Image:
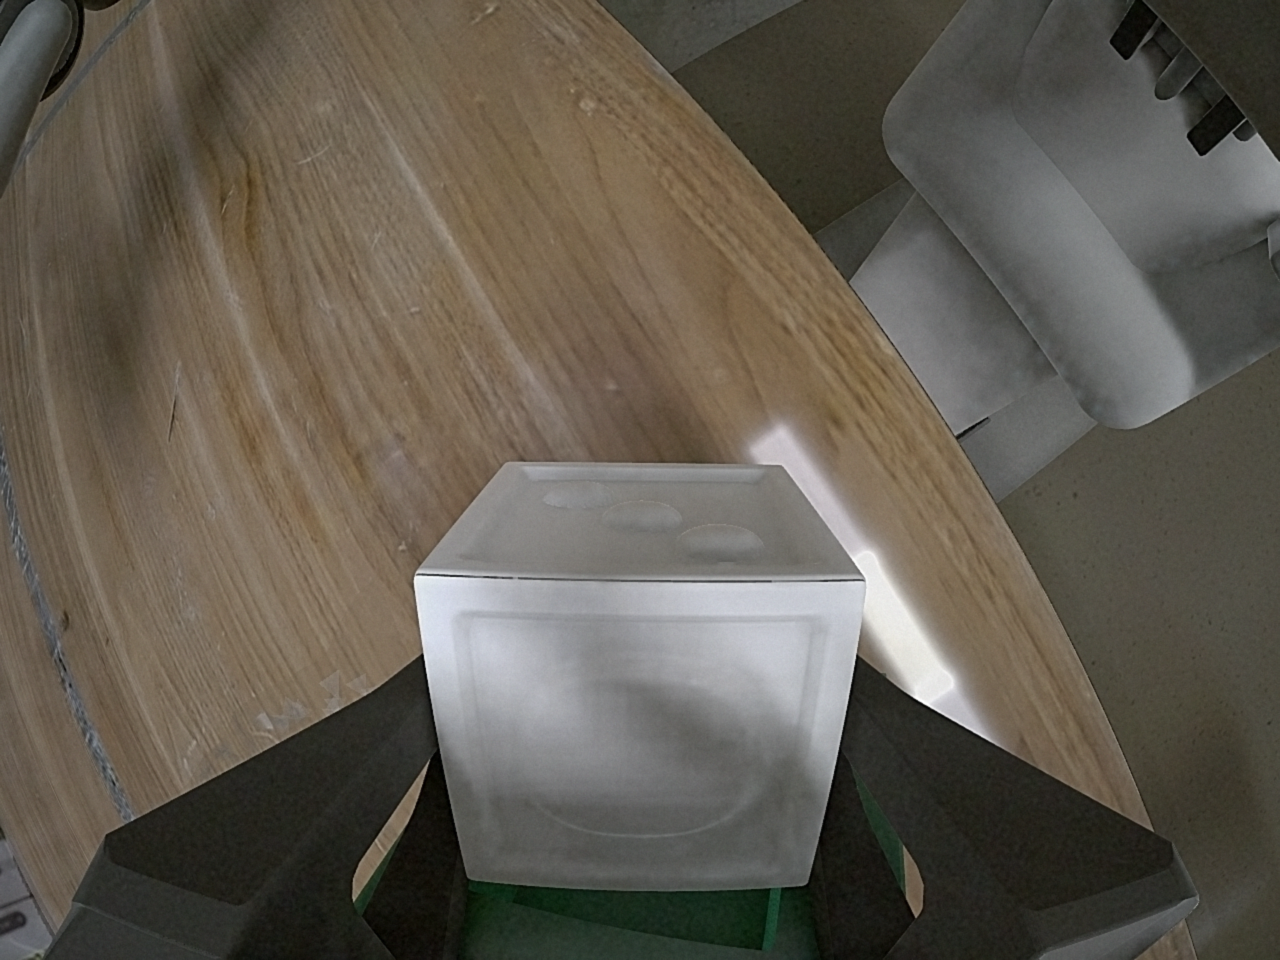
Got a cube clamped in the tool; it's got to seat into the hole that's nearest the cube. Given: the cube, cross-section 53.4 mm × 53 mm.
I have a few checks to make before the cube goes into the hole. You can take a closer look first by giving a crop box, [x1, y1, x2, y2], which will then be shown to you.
[210, 180, 990, 960]
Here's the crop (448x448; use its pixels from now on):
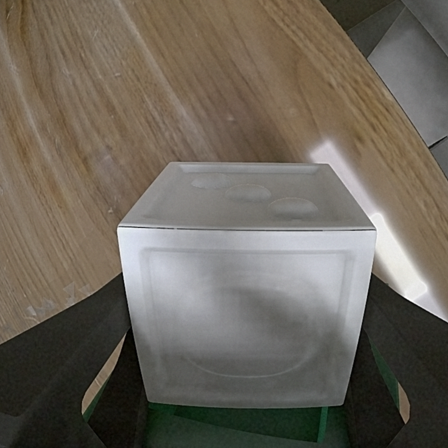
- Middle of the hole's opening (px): [248, 360]
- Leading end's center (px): [246, 346]
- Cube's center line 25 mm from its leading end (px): [247, 281]
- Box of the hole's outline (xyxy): [137, 297, 336, 443]
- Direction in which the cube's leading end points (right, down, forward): [-0.01, 0.96, 0.27]
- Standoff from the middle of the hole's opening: 6.9 mm
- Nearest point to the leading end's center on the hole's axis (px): [248, 346]
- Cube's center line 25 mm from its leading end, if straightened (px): [246, 285]
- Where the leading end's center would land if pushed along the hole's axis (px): [246, 360]
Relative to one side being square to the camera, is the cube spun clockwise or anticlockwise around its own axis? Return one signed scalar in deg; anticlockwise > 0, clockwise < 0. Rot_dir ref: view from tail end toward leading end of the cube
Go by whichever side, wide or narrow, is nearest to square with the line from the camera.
-0.5
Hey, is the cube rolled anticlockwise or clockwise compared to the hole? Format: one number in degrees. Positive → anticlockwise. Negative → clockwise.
12.7
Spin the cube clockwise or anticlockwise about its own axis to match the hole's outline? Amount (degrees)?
12.7° clockwise
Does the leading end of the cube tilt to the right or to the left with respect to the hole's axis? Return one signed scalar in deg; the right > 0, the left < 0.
-0.8
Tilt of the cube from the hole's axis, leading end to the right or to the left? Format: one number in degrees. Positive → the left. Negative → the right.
0.8
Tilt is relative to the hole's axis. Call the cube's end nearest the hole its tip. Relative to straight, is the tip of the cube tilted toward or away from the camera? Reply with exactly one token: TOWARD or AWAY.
TOWARD
